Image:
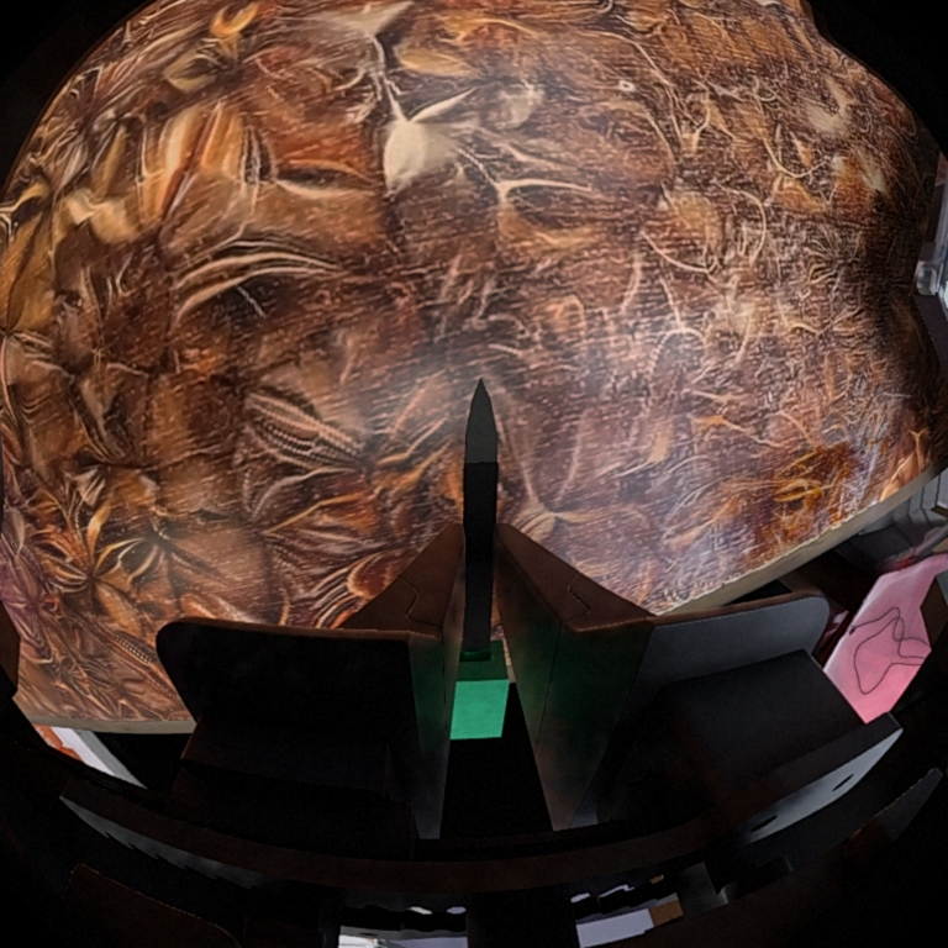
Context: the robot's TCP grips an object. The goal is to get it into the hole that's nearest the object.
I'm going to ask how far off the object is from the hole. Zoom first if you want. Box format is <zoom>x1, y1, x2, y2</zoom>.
<zoom>410, 570, 540, 700</zoom>
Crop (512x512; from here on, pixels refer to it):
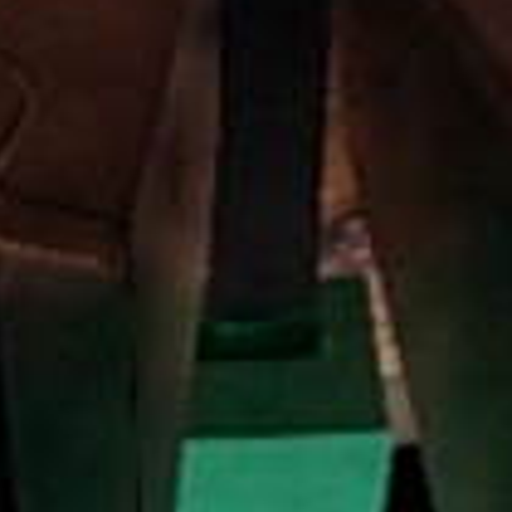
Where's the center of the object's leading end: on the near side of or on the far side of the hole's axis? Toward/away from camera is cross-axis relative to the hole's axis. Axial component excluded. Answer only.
far side
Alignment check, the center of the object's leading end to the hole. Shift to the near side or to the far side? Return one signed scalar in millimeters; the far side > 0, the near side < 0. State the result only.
-2.6
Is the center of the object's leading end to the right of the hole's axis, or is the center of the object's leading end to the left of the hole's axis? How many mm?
0.2 mm right
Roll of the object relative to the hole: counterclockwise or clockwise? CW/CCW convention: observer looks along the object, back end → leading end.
counterclockwise
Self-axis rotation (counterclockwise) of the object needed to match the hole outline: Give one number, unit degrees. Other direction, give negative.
-8.5
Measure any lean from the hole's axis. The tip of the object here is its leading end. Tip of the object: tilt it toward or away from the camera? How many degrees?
Away, 8.3°
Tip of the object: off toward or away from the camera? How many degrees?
Toward, 8.3°
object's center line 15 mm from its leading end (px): [267, 164]
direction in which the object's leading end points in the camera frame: [-0.02, 0.93, 0.36]
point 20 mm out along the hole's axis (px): [266, 170]
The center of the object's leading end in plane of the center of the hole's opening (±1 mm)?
yes
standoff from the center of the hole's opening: 0.5 mm
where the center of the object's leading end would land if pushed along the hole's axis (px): [262, 315]
